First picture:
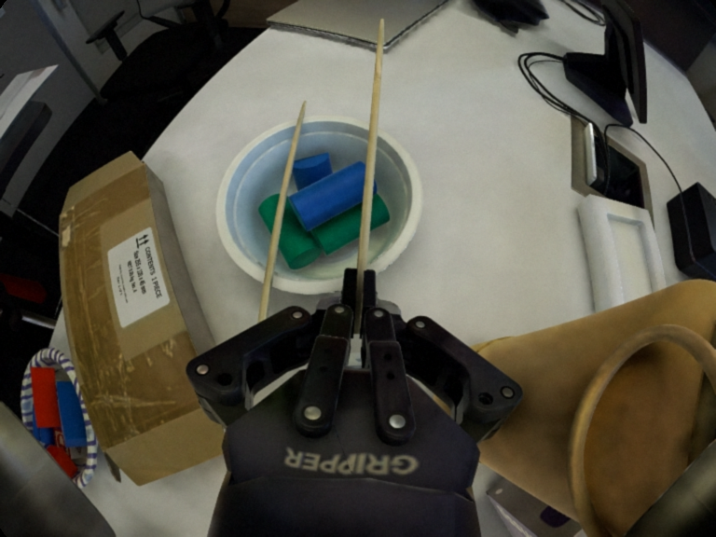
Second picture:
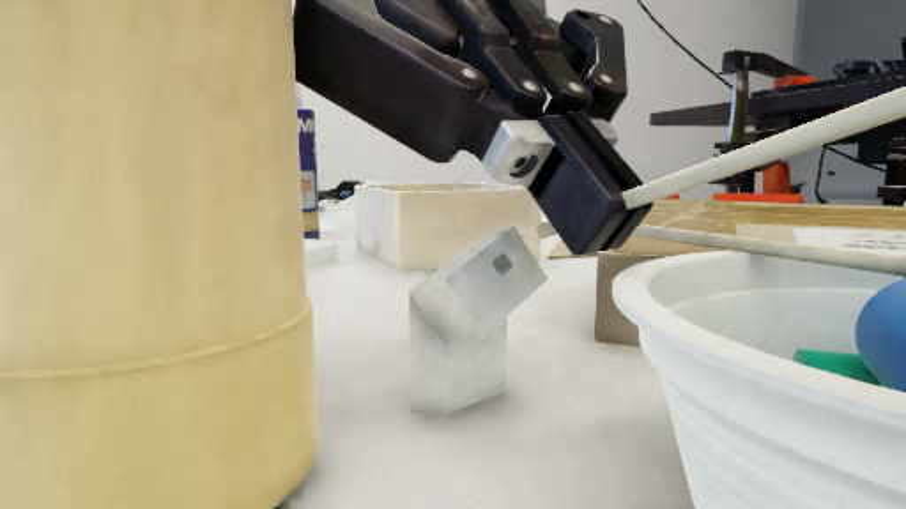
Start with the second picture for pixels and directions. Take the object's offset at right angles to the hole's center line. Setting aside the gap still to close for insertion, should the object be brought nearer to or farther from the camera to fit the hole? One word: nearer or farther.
nearer
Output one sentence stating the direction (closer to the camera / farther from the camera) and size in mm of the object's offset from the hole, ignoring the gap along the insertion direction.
The object is 6 mm farther from the camera.
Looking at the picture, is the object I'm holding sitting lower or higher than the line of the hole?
higher
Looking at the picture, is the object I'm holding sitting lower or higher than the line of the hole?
higher
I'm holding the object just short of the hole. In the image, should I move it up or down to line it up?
down
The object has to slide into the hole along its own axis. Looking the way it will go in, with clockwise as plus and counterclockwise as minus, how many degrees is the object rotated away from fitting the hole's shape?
+12°
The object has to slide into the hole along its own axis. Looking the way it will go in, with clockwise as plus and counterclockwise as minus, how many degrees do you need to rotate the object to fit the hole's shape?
-12°
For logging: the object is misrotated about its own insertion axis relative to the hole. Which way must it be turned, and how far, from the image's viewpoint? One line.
counterclockwise 12 degrees
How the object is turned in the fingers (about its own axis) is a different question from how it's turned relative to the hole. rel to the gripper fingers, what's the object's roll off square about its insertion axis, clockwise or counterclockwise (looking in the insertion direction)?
counterclockwise
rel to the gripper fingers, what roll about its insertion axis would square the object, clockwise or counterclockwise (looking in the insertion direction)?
clockwise
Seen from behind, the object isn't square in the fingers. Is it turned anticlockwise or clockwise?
anticlockwise
